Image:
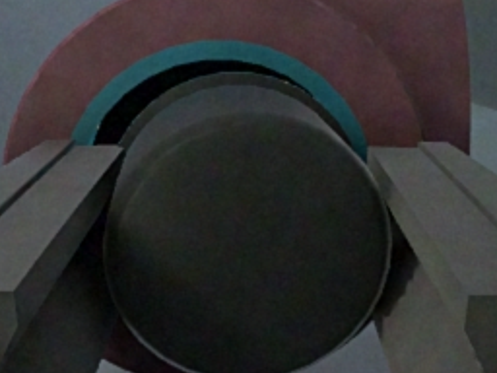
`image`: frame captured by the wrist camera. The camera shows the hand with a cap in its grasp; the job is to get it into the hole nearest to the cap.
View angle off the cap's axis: 17 deg
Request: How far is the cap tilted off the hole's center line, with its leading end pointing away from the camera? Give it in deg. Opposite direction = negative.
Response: 0
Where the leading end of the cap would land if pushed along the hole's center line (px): (234, 196)
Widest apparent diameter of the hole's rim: 279 px
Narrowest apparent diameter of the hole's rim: 265 px
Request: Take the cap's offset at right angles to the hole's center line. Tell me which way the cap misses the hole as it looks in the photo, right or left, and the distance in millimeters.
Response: Right, 2.5 millimeters
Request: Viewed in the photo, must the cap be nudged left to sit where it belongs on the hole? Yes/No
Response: Yes
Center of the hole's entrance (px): (218, 199)
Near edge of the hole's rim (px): (193, 61)
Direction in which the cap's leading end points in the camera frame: [-0.09, -0.42, 0.90]
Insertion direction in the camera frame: [-0.08, -0.43, 0.90]
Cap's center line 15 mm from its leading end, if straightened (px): (241, 231)
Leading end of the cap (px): (234, 198)
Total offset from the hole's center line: 2.5 mm
